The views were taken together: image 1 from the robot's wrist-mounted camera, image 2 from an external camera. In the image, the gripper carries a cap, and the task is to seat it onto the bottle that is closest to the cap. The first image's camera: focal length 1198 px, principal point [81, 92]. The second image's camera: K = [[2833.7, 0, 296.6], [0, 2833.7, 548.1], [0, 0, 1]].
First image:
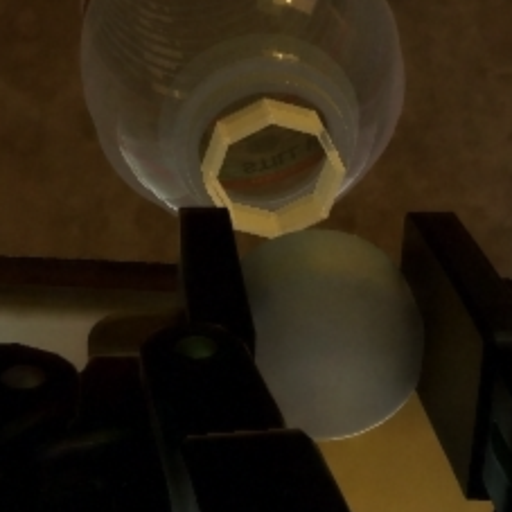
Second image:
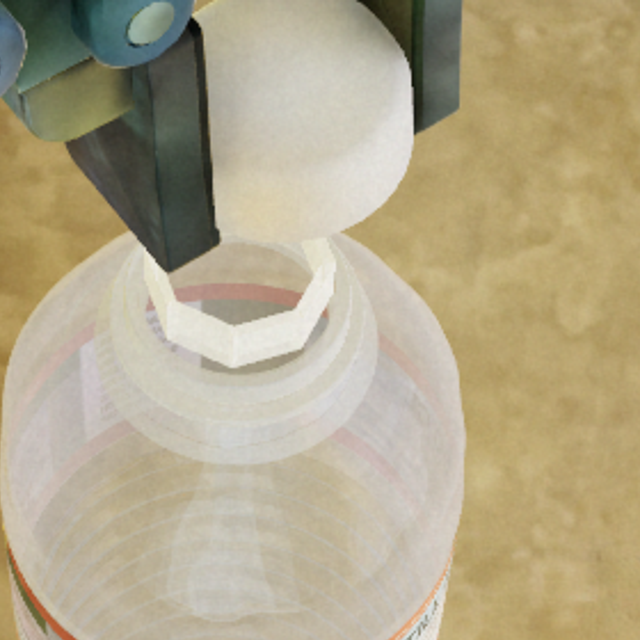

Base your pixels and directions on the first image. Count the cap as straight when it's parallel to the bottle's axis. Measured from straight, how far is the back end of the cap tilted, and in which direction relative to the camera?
4°, toward the camera
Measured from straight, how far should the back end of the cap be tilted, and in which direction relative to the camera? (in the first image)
4°, away from the camera
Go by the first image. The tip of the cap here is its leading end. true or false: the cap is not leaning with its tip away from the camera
false
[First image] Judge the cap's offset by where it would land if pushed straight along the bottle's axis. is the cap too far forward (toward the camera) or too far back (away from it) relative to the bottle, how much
too far back, 6.2 mm
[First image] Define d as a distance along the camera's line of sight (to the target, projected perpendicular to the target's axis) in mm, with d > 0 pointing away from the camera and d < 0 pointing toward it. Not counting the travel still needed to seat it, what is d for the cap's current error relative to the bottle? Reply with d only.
6.2
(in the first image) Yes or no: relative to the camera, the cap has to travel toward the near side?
Yes
